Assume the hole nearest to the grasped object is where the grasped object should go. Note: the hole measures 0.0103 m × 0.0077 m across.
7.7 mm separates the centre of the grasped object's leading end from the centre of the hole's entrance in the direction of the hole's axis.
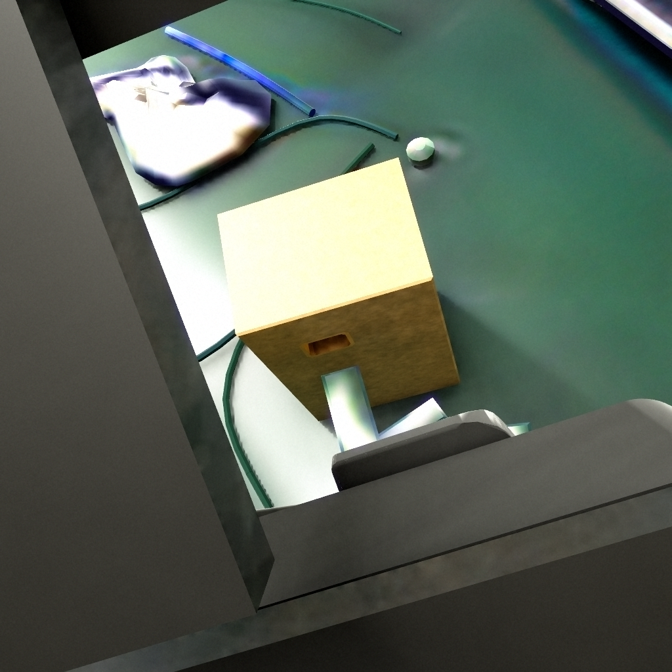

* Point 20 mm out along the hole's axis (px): (344, 423)
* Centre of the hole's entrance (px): (327, 345)
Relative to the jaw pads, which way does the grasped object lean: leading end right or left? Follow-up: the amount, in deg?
Right, 3°
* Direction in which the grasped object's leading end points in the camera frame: [-0.19, -0.88, 0.44]
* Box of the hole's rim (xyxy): [302, 333, 351, 356]
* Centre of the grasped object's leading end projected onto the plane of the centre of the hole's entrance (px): (334, 344)
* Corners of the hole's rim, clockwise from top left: (302, 345), (344, 333), (351, 345), (311, 356)
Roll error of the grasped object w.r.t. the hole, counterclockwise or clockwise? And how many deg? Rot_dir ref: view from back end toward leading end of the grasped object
Clockwise, 7°
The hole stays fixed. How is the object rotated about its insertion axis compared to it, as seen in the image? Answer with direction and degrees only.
clockwise 7 degrees
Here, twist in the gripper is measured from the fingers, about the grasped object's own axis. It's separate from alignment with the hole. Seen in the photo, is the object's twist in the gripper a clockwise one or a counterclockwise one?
It's a clockwise twist.
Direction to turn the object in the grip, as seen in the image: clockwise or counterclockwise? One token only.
counterclockwise
